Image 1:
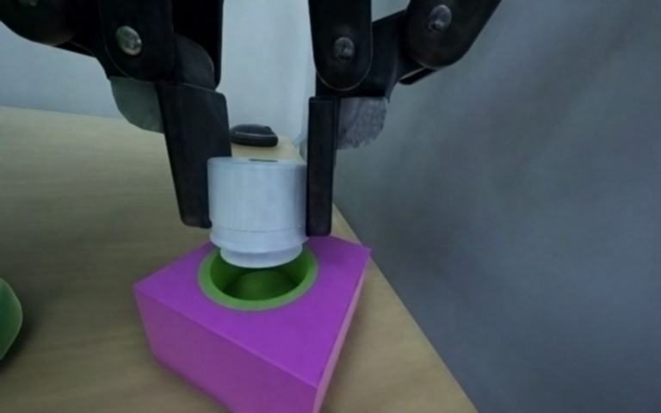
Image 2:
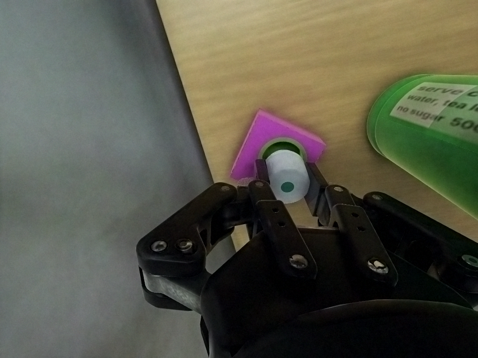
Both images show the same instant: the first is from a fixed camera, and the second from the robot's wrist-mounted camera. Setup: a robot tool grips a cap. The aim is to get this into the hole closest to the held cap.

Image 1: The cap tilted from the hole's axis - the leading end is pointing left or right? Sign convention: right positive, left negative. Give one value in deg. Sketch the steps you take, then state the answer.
Leading end at [263, 248]
20 mm back along its center line: [263, 189]
If it were straight, that would be at [264, 192]
The difference has a component of 1.3 px left
At about 3.45 px/mm, that's 1.3 / 3.45 = 0.4 mm
Its tail end leans asin(0.4 / 20) = 1° that way, so its leading end points right
Answer: +1
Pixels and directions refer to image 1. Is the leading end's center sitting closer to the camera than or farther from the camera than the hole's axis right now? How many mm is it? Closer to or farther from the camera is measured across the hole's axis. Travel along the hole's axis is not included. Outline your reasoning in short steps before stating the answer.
Image 1: leading end at [263, 248], hole at [262, 263]
Image 2: leading end at [282, 164], hole at [282, 161]
Let g be the gap along the axis, d the offset away from image 1's camera, and s the offset to the right in image 1
s ≈ 0.2 mm
In image 1 it looks 4.8 mm out along the axis: 0.77 g + 0.64 d = 4.8
In image 2 it looks 2.5 mm out along the axis: 0.35 g + 0.94 d - 0.04 s = 2.5
Solving: g = 5.8 mm, d = 0.5 mm
Answer: farther, 0.5 mm
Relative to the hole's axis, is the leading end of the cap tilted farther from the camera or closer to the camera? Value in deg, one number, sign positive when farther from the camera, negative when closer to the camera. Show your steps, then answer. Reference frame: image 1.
Leading end at [263, 248]
20 mm back along its center line: [263, 189]
If it were straight, that would be at [264, 192]
The difference has a component of 4.7 px farther from the camera
At about 1.23 px/mm, that's 4.7 / 1.23 = 3.8 mm
Its tail end leans asin(3.8 / 20) = 11° that way, so its leading end points closer to the camera
Answer: -11
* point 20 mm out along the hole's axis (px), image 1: [263, 210]
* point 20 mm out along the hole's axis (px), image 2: [284, 171]
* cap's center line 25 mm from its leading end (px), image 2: [286, 183]
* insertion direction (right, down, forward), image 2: [0.10, -0.41, 0.91]
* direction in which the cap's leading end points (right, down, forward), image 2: [0.04, -0.57, 0.82]
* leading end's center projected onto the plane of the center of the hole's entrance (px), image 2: [281, 162]
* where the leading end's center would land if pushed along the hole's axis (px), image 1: [263, 262]
